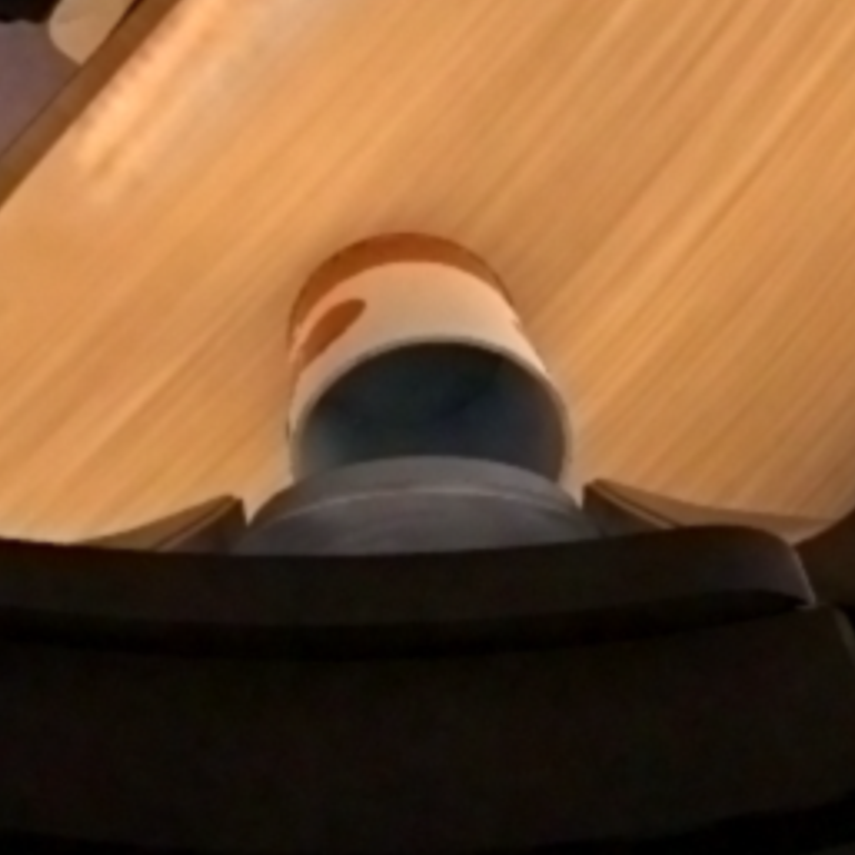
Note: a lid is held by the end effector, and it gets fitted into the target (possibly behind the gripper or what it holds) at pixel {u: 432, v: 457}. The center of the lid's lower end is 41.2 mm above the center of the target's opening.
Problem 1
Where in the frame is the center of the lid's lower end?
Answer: (415, 545)

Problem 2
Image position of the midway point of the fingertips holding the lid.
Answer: (404, 517)

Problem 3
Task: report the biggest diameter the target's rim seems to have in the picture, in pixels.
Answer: 268

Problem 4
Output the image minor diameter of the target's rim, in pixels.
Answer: 219

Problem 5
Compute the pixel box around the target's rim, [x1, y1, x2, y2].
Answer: [297, 341, 563, 563]

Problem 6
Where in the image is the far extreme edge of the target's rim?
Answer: (455, 561)

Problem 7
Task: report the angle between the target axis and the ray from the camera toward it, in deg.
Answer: 28

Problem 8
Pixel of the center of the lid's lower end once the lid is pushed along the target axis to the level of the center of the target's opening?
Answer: (390, 414)

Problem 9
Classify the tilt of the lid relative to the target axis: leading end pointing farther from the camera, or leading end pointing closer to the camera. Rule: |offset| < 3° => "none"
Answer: Closer

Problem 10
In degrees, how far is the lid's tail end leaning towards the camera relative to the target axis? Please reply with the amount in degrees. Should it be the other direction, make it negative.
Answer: -26

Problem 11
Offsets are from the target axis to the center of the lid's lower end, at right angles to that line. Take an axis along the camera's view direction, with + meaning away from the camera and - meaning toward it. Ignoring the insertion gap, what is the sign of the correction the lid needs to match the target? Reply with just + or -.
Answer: +

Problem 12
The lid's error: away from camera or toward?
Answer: Toward the camera.

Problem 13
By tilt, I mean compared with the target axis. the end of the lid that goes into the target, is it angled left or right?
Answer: right

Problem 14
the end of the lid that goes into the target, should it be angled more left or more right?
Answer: left
